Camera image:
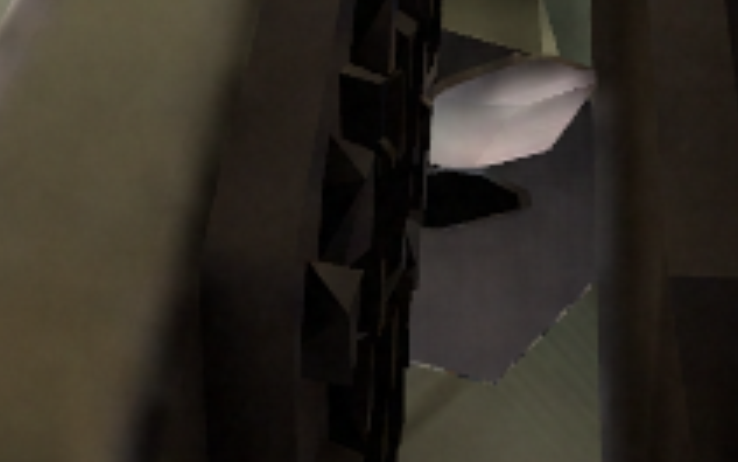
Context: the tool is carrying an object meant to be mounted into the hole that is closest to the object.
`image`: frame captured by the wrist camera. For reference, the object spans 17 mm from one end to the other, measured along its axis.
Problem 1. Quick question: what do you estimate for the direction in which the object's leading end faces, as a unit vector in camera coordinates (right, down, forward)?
[-0.16, 0.34, 0.93]
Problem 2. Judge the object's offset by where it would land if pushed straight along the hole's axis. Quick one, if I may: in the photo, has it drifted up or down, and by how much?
Up, 2 mm
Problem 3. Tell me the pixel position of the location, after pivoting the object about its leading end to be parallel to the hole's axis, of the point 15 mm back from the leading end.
(486, 138)
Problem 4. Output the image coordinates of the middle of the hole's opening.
(447, 197)
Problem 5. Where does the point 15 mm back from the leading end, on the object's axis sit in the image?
(519, 82)
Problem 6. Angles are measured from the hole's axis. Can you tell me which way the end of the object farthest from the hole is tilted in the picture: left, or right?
Right
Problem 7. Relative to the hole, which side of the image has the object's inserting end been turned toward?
Left
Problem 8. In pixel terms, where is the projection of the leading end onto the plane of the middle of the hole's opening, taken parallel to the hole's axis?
(472, 151)
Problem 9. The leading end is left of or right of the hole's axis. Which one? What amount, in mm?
Right, 1 mm
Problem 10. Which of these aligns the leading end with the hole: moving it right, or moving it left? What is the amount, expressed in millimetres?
Left, 1 mm
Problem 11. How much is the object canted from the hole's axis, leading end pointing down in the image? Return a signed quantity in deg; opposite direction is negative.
9
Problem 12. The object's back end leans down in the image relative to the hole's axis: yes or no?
No
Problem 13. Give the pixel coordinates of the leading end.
(473, 150)
